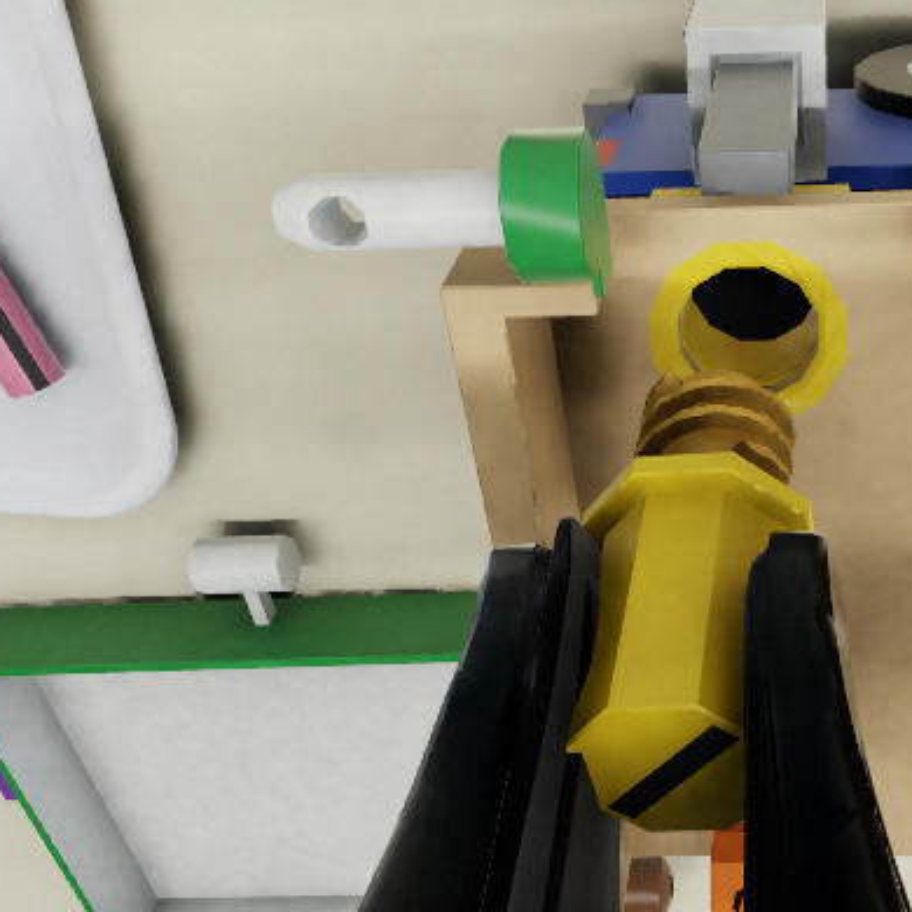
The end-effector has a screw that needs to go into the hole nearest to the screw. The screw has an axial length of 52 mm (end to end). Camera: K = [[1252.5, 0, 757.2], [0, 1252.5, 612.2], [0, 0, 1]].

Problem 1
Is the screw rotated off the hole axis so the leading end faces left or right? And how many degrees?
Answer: 0.7 degrees right

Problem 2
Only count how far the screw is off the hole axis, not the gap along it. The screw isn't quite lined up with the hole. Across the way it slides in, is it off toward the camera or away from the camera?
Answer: toward

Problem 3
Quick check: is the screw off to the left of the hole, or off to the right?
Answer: It's off to the left.

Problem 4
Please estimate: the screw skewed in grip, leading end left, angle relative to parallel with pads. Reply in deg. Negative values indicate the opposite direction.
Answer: 0.9

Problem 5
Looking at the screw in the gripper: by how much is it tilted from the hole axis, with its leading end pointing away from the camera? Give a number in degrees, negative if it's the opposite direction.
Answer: -9.1

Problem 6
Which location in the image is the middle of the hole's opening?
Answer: (748, 337)

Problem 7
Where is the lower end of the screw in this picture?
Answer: (720, 416)

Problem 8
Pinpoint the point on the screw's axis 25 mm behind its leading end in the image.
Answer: (700, 564)

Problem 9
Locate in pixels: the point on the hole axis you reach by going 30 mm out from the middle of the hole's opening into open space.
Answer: (737, 449)

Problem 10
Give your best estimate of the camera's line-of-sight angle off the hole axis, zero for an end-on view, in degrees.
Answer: 25.6

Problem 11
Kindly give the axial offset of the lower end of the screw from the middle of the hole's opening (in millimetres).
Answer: 27

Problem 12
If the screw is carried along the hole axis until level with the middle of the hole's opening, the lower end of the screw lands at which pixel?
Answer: (731, 321)
